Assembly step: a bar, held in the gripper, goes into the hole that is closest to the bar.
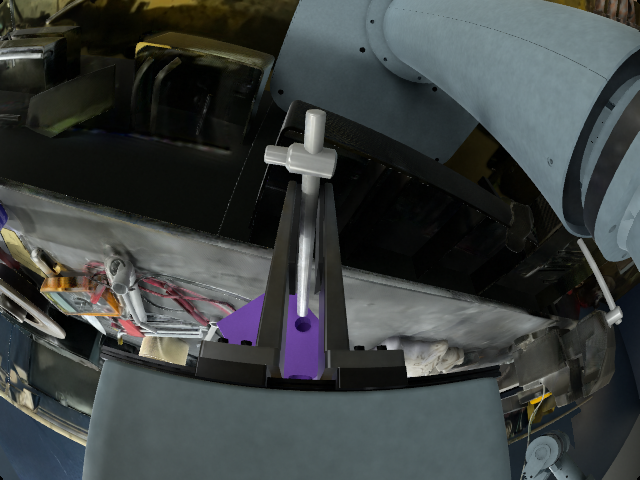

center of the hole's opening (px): (303, 324)
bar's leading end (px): (302, 313)
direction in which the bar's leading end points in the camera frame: [-0.09, 0.71, 0.70]
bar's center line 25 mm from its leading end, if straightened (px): (299, 298)
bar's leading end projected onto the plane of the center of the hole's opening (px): (303, 319)
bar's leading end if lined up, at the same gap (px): (301, 318)
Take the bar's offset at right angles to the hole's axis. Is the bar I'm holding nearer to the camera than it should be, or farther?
It's farther than it should be.
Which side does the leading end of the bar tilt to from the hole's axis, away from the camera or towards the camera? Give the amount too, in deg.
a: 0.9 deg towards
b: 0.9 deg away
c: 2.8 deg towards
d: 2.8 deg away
c
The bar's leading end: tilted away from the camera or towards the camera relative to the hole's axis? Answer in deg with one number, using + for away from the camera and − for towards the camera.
-2.8
